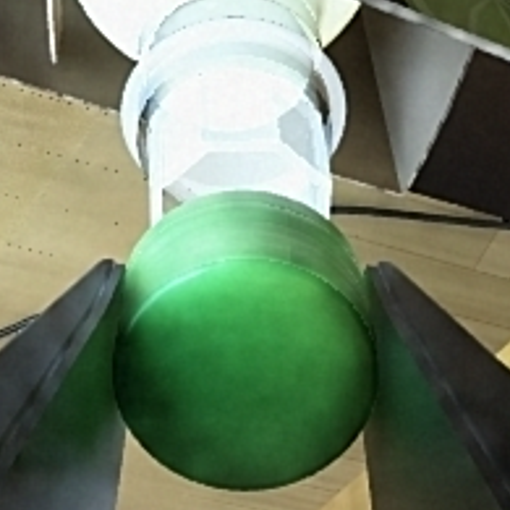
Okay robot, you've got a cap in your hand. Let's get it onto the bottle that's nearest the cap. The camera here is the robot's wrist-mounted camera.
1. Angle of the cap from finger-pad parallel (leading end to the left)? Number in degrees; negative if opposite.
1.1

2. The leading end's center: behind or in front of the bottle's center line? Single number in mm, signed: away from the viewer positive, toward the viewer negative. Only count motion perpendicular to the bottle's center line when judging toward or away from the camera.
5

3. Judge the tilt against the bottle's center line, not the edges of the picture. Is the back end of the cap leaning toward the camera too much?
Yes

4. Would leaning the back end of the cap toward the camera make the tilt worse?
Yes

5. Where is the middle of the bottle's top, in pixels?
[239, 213]

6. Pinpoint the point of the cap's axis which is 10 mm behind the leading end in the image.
[244, 348]

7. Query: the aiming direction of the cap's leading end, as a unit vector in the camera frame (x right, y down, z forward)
[0.02, -0.39, 0.92]

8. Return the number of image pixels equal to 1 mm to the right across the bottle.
9.4

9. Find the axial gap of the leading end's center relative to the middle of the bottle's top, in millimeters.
9

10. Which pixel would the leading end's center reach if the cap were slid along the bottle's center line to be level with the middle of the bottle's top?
[239, 248]

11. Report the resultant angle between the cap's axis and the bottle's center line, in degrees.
17.2
